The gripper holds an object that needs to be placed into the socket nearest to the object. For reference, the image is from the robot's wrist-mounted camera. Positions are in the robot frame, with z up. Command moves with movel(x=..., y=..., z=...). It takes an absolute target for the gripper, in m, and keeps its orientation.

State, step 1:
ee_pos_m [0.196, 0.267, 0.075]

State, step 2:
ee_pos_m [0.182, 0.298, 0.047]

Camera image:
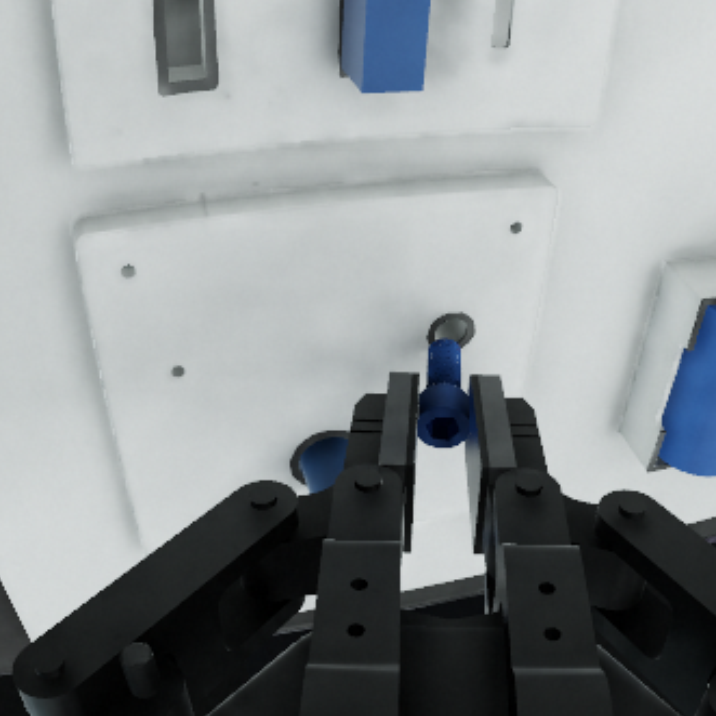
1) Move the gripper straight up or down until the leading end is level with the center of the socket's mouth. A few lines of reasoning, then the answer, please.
Now at [0.182, 0.298, 0.047]
Move by [0.000, 0.000, -0.006]
x: 0.182 + 0.000 = 0.182
y: 0.298 + 0.000 = 0.298
z: 0.047 - 0.006 = 0.041
So: movel(x=0.182, y=0.298, z=0.041)
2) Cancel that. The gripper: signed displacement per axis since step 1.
[-0.014, 0.031, -0.028]
